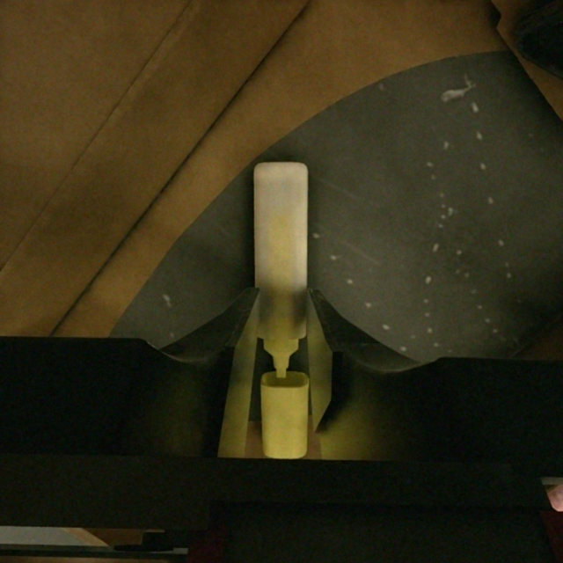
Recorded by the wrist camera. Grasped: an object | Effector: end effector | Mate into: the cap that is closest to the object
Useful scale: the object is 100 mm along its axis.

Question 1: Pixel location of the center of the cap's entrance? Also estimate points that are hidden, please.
(284, 379)

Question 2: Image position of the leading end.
(281, 377)

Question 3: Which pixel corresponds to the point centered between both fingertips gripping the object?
(281, 285)

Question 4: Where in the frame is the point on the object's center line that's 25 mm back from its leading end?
(281, 329)

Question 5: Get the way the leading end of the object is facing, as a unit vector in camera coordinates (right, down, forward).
[0.00, 0.98, 0.22]

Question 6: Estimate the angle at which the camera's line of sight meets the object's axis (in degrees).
61

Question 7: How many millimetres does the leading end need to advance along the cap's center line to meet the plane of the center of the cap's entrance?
2.2 mm

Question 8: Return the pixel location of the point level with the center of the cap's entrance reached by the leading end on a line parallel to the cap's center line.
(281, 381)

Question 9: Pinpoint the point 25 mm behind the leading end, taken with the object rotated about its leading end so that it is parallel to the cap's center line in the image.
(280, 329)

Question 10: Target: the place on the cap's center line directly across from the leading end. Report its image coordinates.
(284, 375)

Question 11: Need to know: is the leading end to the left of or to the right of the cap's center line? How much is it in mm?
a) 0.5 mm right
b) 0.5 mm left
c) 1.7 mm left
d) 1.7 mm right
c

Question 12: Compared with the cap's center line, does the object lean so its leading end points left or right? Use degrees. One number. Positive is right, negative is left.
0

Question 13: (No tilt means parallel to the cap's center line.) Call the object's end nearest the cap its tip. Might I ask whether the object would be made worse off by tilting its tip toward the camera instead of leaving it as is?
Yes
